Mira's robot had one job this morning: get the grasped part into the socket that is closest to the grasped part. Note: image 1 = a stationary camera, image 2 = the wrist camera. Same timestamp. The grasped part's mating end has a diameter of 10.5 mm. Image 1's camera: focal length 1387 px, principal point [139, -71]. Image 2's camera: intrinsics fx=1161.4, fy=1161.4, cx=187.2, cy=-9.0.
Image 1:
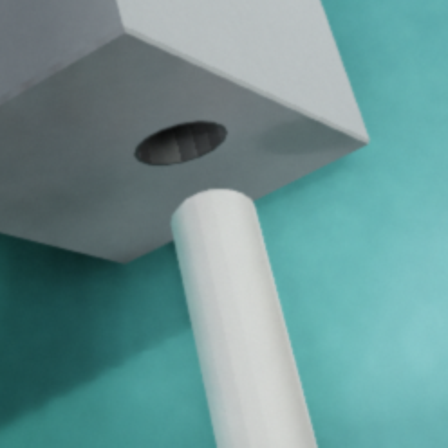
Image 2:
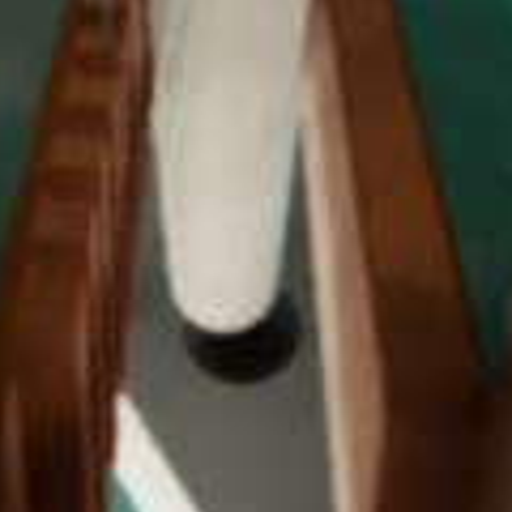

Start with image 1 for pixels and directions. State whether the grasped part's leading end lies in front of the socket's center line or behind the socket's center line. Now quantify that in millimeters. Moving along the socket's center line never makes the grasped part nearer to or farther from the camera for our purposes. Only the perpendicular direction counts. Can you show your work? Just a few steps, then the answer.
Image 1: leading end at [211, 208], socket at [180, 143]
Image 2: leading end at [223, 281], socket at [242, 330]
Let g be the gap along the axis, d the offset away from image 1's camera, and s the offset to the right in image 1
s ≈ 1.5 mm
In image 1 it looks 8.7 mm out along the axis: 0.92 g + 0.4 d = 8.7
In image 2 it looks 4.7 mm out along the axis: 0.47 g + 0.88 d - 0.01 s = 4.7
Solving: g = 9.3 mm, d = 0.4 mm
Answer: 0.4 mm behind

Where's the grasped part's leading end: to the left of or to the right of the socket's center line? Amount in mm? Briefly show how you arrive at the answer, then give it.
Leading end at [211, 208], socket at [180, 143]
Gap along the axis ≈ 9.4 mm
Pushed straight in, it lands at [192, 141]
Its miss has a component of 11.9 px to the right
Scale that way ≈ 7.83 px/mm
Offset = 11.9 / 7.83 = 1.5 mm
Answer: 1.5 mm right

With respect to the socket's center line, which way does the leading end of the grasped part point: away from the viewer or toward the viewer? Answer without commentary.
Away

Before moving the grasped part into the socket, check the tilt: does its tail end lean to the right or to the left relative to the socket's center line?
Left
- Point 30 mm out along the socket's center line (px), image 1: [243, 374]
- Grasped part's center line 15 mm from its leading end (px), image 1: [236, 316]
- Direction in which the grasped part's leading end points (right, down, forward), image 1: [-0.16, -0.70, 0.69]
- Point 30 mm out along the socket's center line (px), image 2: [230, 160]
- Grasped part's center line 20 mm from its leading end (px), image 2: [225, 203]
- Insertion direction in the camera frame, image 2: [0.07, 0.70, 0.71]
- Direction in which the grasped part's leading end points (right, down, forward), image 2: [0.02, 0.54, 0.84]
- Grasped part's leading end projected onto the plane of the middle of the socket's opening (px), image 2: [227, 328]

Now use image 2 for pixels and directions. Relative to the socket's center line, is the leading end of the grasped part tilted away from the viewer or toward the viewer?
Away

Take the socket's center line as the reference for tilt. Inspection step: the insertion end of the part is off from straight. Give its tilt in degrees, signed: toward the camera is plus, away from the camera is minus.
-12°
